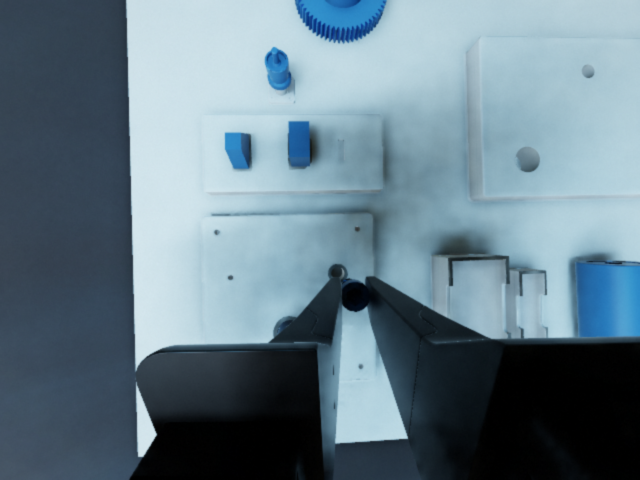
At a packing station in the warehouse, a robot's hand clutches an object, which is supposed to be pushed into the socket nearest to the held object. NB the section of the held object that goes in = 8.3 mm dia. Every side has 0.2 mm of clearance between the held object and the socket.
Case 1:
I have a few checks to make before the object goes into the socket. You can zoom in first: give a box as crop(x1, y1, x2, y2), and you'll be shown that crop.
crop(290, 230, 390, 330)
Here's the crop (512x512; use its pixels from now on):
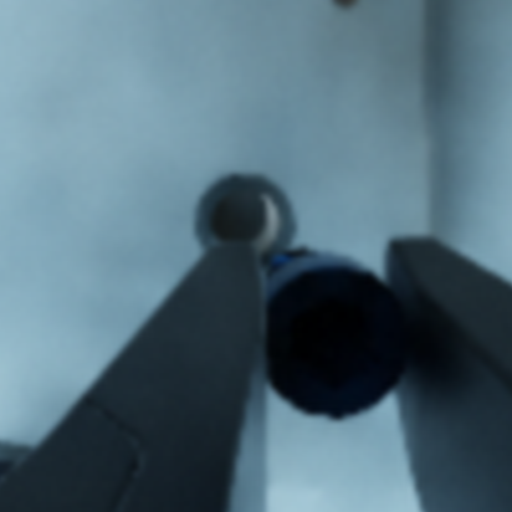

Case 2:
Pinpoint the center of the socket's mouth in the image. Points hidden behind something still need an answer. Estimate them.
(244, 223)

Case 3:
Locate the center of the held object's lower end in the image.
(302, 285)

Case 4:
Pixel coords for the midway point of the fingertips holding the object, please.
(306, 294)

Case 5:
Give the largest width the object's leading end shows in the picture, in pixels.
78 px

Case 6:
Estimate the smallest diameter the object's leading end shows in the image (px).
76 px

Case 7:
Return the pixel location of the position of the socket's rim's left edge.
(210, 224)

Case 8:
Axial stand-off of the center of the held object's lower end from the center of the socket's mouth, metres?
Can't tell exactly when looking along the axis: about 0.012 to 0.028 m. A look from the side would settle it.

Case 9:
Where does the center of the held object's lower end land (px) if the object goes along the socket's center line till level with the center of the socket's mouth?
(271, 250)

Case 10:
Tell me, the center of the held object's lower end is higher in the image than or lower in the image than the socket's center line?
Lower

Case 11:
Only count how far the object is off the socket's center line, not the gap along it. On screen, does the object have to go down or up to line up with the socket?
Up

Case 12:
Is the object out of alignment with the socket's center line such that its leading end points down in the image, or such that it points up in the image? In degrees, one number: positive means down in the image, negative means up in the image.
+2
